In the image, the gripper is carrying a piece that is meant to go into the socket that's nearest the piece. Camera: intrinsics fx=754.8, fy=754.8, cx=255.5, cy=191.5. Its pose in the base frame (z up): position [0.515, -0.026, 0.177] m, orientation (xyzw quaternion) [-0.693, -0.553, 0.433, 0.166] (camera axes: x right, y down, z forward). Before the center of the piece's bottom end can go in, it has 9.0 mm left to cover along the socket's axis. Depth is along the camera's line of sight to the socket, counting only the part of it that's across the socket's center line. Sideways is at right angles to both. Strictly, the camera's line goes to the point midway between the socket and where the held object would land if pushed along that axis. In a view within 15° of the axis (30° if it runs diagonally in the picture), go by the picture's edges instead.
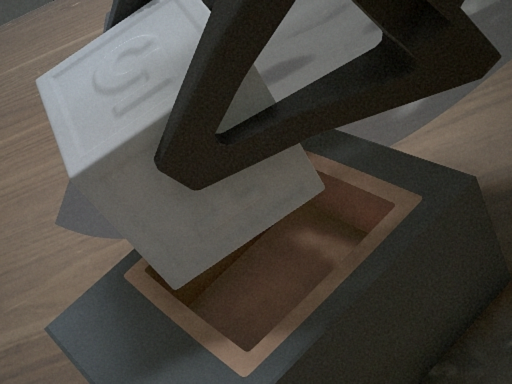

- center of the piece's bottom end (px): (220, 190)
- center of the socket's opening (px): (262, 239)
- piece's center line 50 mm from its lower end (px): (133, 72)
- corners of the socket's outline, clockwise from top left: (141, 270), (273, 152), (398, 203), (247, 355)
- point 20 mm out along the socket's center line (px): (231, 190)
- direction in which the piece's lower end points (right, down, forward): [0.42, 0.61, 0.68]
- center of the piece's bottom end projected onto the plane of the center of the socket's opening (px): (233, 211)
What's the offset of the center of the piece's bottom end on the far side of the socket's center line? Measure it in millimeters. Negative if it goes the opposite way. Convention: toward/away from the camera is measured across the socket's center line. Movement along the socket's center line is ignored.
19.6
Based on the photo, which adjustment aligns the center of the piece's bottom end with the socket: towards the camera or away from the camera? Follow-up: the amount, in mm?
towards, 19.6 mm
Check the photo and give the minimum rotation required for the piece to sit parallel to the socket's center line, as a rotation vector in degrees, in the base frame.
[0, -8, 0]
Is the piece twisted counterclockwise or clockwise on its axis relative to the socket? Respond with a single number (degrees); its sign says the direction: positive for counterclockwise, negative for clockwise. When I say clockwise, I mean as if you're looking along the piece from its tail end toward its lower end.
-18
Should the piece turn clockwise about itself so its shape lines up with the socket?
no
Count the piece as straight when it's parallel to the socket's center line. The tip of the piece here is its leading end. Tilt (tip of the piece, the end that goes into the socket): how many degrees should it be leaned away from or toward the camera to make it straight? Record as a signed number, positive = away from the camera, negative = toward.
-8°
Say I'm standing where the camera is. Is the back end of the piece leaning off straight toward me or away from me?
Toward
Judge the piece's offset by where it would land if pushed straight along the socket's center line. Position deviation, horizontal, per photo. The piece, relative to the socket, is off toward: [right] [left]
Left
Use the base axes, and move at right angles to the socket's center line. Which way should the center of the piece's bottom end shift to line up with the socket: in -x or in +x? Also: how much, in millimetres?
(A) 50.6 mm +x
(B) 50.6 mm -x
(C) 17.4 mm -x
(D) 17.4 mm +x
D
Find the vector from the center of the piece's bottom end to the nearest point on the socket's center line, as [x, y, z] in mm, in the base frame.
[17.4, 9.3, 0.0]
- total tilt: 8°
